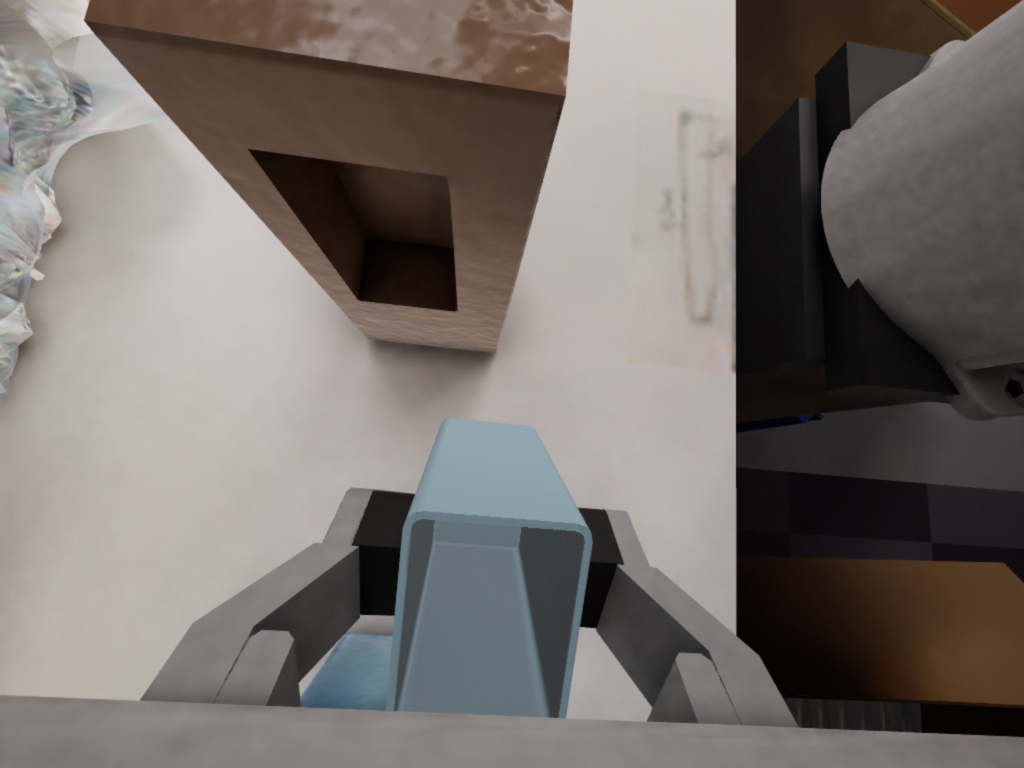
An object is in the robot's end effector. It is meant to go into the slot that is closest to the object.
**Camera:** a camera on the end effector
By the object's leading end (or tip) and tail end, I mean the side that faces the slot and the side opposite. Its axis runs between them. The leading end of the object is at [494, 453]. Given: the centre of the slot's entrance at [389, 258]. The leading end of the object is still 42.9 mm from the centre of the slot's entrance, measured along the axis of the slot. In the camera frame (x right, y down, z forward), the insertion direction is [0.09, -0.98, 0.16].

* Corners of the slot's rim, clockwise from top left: [247, 148], [448, 176], [458, 312], [358, 300]
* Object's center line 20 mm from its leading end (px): [484, 534]
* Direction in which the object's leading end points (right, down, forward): [0.12, -0.98, -0.13]
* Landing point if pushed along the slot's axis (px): [510, 279]
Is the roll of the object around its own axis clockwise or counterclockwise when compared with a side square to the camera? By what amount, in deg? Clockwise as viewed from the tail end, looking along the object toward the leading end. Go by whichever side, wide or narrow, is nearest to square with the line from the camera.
4° clockwise
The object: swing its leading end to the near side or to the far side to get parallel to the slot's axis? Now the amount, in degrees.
17° to the far side
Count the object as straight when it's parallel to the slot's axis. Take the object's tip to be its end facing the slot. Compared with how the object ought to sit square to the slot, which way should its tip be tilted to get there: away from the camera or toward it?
Away from the camera
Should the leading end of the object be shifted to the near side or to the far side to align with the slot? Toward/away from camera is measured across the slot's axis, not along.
Near side
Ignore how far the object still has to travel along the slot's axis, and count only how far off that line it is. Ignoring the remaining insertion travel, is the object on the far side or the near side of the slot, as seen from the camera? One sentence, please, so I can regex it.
It is on the far side.
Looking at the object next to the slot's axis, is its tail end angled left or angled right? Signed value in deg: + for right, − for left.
1
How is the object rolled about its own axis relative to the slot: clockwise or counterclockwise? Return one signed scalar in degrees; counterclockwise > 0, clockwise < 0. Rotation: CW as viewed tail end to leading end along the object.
-1
